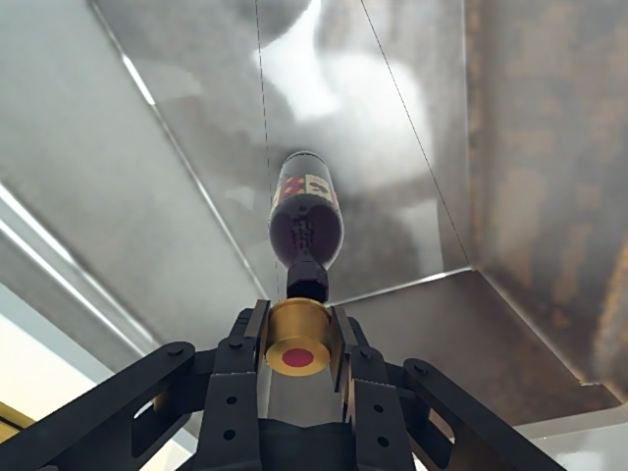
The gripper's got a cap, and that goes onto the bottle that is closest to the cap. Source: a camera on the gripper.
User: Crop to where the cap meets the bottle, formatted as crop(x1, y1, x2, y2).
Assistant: crop(230, 190, 390, 350)
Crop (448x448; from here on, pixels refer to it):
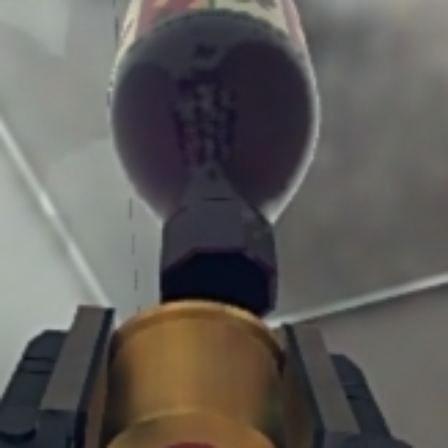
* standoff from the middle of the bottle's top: 22.3 mm
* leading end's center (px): (194, 367)
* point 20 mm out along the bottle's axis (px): (220, 367)
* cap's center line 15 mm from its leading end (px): (192, 441)
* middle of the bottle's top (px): (218, 291)
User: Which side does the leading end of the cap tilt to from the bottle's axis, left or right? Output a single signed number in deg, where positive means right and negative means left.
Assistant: 1
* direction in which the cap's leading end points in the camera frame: [-0.02, -0.53, 0.85]
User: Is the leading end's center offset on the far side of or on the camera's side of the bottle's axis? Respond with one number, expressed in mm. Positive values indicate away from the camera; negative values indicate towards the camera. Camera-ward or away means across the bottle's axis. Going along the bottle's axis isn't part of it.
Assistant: -2.9
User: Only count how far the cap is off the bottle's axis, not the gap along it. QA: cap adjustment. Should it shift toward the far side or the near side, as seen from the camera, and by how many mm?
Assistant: Far side, 2.9 mm
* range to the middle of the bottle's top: 15.7 cm
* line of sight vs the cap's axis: 50°
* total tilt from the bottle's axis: 2°
